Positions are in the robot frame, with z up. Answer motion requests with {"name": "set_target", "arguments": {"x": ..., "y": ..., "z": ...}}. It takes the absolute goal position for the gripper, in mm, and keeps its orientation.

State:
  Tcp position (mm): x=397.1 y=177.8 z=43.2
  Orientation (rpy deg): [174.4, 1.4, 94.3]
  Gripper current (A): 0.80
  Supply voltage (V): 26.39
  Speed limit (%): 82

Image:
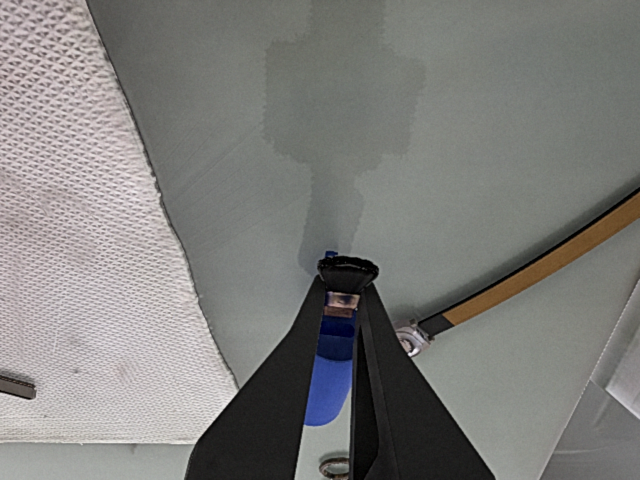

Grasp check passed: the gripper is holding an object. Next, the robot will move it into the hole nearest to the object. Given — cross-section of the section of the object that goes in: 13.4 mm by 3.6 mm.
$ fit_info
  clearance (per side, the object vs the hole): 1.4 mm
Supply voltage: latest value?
26.39 V
